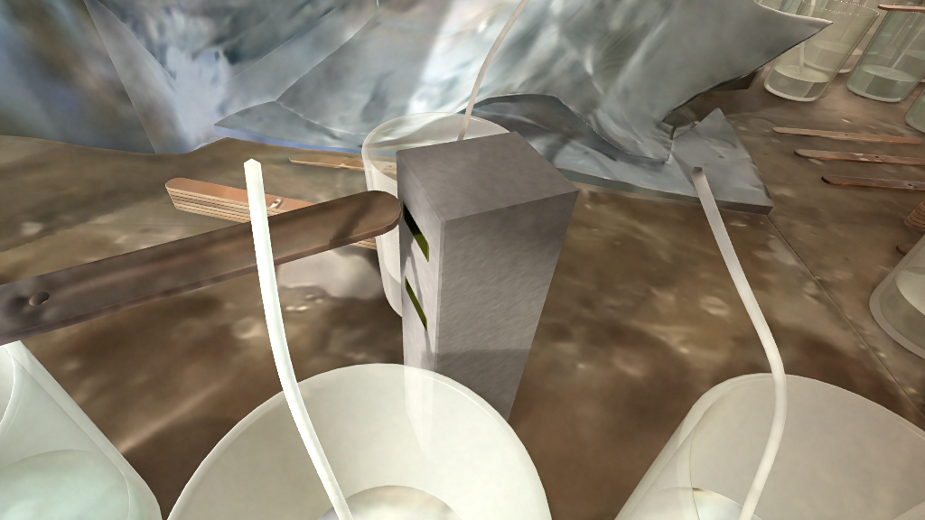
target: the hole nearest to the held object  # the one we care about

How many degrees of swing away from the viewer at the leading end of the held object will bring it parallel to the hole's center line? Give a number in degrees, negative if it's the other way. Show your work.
If it were straight, the held object would be seen about 76° from end-on
It's seen about 78° from end-on
Its rear end leans 78 - 76 = 2° away from the viewer, so its leading end points toward the viewer
=> 2
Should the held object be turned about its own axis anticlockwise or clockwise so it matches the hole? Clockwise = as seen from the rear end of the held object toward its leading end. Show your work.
Across its leading end, its midline runs from (394, 192) to (407, 217)
Matched to the hole, that would run from (394, 194) to (407, 216)
So it's rolled about 7° clockwise
=> Anticlockwise
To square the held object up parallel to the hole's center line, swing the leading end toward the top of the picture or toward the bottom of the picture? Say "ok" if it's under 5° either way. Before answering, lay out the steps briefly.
Leading end at (400, 204)
50 mm back along its center line: (105, 285)
If it were straight, that would be at (92, 268)
The difference has a component of 18.4 px toward the bottom of the picture
At about 6.41 px/mm, that's 18.4 / 6.41 = 2.9 mm
Its rear end leans asin(2.9 / 50) = 3° that way, so its leading end points toward the top of the picture
=> ok
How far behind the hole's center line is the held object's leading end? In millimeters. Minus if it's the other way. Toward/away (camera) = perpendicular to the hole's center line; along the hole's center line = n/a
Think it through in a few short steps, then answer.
Leading end at (400, 204), hole at (415, 230)
Gap along the axis ≈ 1.4 mm
Pushed straight in, it lands at (407, 203)
Its miss has a component of 1.3 px away from the viewer
Scale that way ≈ 1.34 px/mm
Offset = 1.3 / 1.34 = 1.0 mm
=> 1.0
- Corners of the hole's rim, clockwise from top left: (403, 202), (427, 243), (427, 260), (404, 219)
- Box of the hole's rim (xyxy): [403, 202, 427, 260]
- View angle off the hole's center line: 75°
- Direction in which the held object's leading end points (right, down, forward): [0.91, -0.30, 0.30]
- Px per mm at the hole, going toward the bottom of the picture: 5.1
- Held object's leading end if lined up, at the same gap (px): (408, 232)
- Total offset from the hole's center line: 5.6 mm
